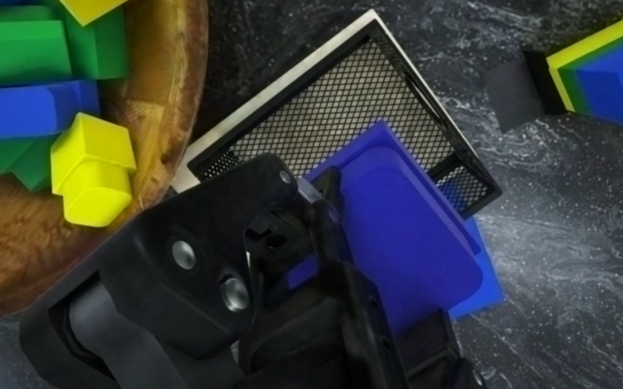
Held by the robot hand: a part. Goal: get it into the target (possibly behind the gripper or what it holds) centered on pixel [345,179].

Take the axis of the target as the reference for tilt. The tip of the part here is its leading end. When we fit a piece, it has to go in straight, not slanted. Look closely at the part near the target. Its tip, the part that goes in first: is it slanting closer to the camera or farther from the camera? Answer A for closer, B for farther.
A
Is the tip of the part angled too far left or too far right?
Too far right
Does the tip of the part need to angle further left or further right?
Further left
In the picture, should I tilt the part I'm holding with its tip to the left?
Yes
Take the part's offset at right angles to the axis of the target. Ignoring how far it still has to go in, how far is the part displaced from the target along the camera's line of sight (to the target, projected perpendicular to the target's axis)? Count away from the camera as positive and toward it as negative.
+15 mm
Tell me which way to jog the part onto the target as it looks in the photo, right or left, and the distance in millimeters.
Left, 7 millimeters
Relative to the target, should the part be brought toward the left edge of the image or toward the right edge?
It should be brought toward the left edge.
